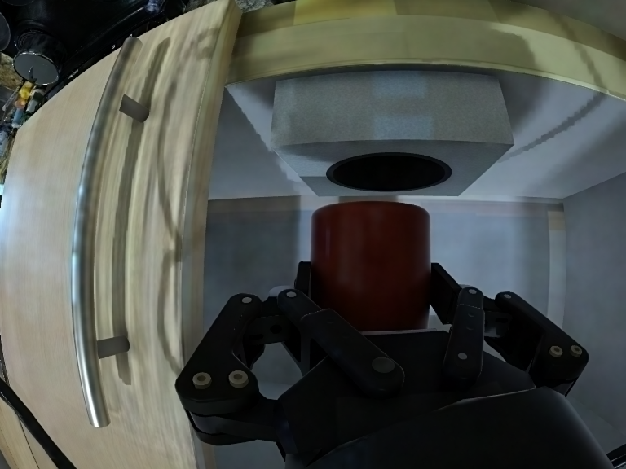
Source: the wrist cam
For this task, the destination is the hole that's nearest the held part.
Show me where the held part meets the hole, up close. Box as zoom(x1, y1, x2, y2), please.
zoom(230, 60, 520, 350)
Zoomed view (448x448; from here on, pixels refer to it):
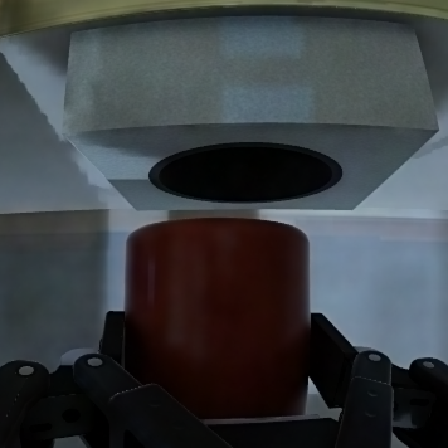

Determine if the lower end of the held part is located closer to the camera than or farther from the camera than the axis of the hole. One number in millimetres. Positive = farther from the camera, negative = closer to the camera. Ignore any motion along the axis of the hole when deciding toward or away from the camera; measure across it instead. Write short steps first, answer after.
Leading end at (217, 234), hole at (245, 179)
Gap along the axis ≈ 24.9 mm
Pushed straight in, it lands at (216, 173)
Its miss has a component of 5.8 px closer to the camera
Scale that way ≈ 0.75 px/mm
Offset = 5.8 / 0.75 = 7.7 mm
So: -7.7

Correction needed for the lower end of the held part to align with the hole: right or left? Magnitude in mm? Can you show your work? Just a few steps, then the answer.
Leading end at (217, 234), hole at (245, 179)
Gap along the axis ≈ 24.9 mm
Pushed straight in, it lands at (216, 173)
Its miss has a component of 29.0 px left
Scale that way ≈ 2.42 px/mm
Offset = 29.0 / 2.42 = 12.0 mm
So: 12.0 mm right

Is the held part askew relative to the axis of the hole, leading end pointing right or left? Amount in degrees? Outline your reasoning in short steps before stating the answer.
Leading end at (217, 234)
50 mm back along its center line: (215, 362)
If it were straight, that would be at (215, 363)
The difference has a component of 0.6 px right
At about 2.58 px/mm, that's 0.6 / 2.58 = 0.2 mm
Its back end leans asin(0.2 / 50) = 0° that way
So: 0°
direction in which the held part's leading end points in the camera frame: [0.02, -1.00, 0.09]
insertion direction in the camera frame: [0.03, -1.00, 0.10]
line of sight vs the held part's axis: 80°
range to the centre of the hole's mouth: 18.3 cm
